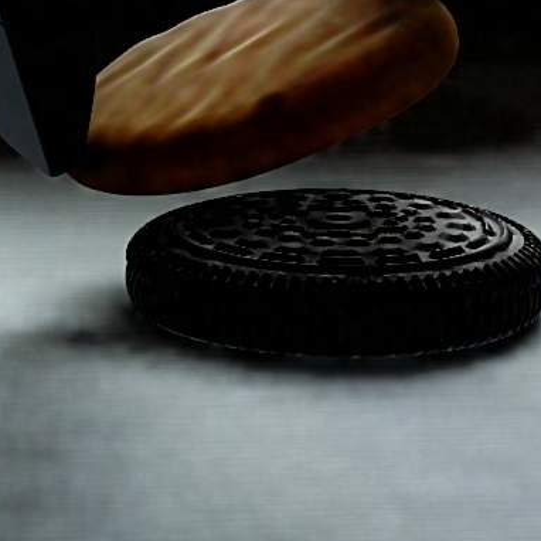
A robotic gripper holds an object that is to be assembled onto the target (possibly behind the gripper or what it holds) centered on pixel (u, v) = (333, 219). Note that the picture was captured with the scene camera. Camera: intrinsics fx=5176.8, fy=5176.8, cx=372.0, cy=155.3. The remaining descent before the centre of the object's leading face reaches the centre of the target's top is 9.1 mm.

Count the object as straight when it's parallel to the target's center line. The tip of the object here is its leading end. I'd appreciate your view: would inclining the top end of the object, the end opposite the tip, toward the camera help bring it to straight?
No
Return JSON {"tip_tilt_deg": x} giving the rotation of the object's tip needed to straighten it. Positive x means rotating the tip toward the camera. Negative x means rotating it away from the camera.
{"tip_tilt_deg": 7}
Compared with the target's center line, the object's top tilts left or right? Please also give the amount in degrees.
left, 19 deg
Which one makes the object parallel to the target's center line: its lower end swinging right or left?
left
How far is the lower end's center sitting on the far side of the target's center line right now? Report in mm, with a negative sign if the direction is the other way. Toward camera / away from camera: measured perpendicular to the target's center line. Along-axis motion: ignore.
10.5
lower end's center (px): x=268, y=110
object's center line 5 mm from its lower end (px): x=253, y=68
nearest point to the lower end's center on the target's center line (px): x=334, y=132
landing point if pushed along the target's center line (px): x=267, y=195
